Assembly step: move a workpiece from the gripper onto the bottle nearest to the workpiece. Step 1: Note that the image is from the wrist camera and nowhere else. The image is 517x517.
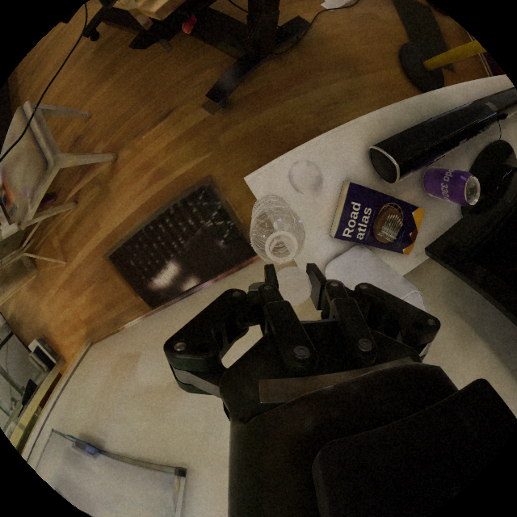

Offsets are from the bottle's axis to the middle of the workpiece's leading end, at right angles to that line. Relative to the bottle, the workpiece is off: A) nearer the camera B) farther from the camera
B
